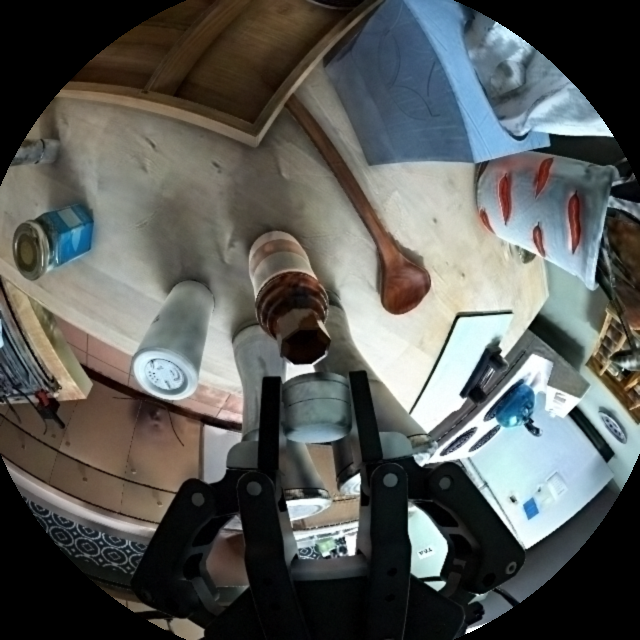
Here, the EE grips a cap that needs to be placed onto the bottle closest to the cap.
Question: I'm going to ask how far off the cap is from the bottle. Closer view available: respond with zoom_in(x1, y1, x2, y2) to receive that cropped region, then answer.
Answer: zoom_in(230, 290, 410, 470)
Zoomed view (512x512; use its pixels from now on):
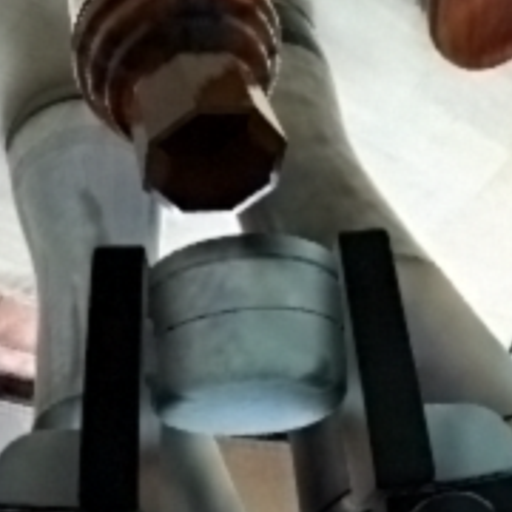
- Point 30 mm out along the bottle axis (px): [264, 308]
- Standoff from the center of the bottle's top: 18.0 mm
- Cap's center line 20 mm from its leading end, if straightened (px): [280, 392]
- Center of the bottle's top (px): [215, 165]

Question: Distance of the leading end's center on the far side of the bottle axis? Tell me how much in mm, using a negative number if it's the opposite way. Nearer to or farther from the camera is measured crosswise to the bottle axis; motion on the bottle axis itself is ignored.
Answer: +8.1

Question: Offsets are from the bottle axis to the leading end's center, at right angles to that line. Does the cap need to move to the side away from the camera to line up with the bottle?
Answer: No
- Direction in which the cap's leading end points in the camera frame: [-0.06, -0.72, 0.69]

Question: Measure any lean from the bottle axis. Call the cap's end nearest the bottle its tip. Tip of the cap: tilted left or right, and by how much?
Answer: Right by 13°

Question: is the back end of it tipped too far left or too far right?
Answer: left
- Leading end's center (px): [243, 282]

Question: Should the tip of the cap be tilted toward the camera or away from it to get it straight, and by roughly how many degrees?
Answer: Away from the camera, 11°

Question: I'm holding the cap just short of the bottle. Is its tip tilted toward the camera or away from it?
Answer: Toward the camera.
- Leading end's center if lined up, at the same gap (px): [242, 244]
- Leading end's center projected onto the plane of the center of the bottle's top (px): [217, 203]
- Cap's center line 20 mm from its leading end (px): [251, 410]
